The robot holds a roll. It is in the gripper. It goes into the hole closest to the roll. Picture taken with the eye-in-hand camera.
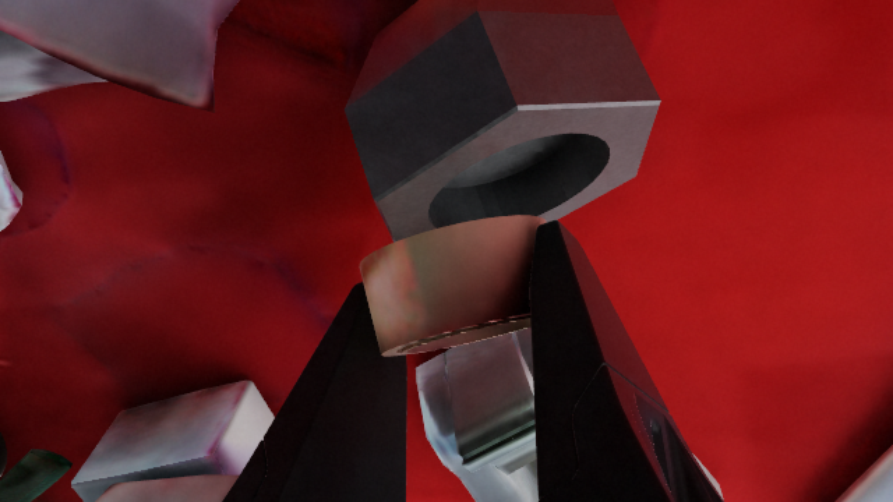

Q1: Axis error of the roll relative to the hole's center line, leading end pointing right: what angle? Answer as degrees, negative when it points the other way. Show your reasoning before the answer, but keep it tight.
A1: Leading end at [452, 243]
10 mm back along its center line: [466, 293]
If it were straight, that would be at [469, 290]
The difference has a component of 4.5 px left
At about 5.38 px/mm, that's 4.5 / 5.38 = 0.8 mm
Its tail end leans asin(0.8 / 10) = 5° that way, so its leading end points right
=> 5

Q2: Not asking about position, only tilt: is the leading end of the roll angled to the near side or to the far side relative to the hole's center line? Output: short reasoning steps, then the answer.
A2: If it were straight, the roll would be seen about 70° from end-on
It's seen about 77° from end-on
Its tail end leans 77 - 70 = 7° to the far side, so its leading end points to the near side
=> near side

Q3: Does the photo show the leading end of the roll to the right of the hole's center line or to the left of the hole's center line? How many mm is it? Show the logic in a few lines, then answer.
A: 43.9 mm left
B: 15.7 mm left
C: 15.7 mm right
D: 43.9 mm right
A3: Leading end at [452, 243], hole at [519, 187]
Gap along the axis ≈ 6.5 mm
Pushed straight in, it lands at [441, 213]
Its miss has a component of 81.4 px left
Scale that way ≈ 5.2 px/mm
Offset = 81.4 / 5.2 = 15.7 mm
=> B
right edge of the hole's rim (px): [611, 152]
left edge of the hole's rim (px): [428, 222]
